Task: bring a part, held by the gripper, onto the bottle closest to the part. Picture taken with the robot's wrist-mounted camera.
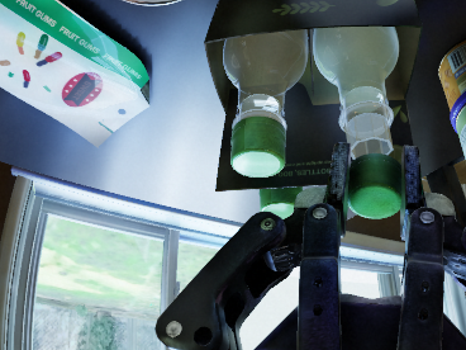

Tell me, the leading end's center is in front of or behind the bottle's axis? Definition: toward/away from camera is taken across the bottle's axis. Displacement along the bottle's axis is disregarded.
behind

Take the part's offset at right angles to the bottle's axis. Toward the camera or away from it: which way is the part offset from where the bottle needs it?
Away

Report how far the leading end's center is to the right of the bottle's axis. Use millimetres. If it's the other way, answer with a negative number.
1

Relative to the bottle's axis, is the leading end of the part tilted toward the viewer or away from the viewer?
away

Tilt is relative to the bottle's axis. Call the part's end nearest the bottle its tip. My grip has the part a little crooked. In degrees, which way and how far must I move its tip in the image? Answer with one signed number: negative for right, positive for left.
8°

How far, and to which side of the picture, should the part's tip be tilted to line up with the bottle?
8° to the left
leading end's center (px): (375, 173)
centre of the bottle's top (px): (370, 150)
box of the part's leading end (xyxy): [347, 152, 403, 191]
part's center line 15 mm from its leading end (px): (374, 198)
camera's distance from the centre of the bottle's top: 16.7 cm
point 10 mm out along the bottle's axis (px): (373, 169)
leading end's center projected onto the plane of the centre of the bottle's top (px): (373, 159)
